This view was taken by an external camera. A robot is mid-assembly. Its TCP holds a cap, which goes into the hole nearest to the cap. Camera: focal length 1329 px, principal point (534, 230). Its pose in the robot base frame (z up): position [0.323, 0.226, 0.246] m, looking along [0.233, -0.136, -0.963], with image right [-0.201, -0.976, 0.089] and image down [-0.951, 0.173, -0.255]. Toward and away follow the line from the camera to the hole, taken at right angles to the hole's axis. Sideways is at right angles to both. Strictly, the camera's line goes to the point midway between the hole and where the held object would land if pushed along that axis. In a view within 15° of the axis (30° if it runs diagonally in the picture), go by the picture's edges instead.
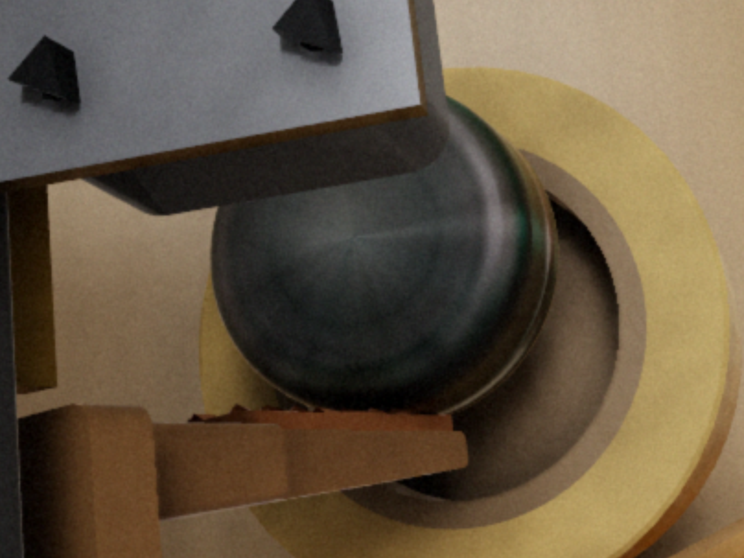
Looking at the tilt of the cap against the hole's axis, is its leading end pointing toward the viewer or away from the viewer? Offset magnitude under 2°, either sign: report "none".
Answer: toward

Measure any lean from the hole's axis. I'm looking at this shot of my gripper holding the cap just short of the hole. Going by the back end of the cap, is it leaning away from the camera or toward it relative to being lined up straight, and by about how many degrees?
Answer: Away from the camera, 4°

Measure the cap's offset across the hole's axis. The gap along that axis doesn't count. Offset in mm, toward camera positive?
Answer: -8 mm

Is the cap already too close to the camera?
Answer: No

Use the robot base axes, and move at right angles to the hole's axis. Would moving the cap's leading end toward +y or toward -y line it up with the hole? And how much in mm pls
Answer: -y, 3 mm

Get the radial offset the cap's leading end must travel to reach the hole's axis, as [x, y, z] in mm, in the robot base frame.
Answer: [-8.9, -3.1, 1.0]

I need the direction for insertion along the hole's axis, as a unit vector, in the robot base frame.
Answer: [0.00, -0.30, -0.95]

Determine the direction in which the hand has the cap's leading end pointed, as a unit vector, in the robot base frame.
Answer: [-0.02, -0.36, -0.93]
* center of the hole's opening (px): (452, 329)
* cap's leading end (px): (405, 263)
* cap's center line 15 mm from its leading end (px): (358, 241)
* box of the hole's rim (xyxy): [293, 165, 618, 500]
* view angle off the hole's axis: 17°
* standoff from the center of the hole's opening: 5 mm
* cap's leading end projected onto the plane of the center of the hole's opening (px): (416, 269)
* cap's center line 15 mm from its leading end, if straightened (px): (367, 241)
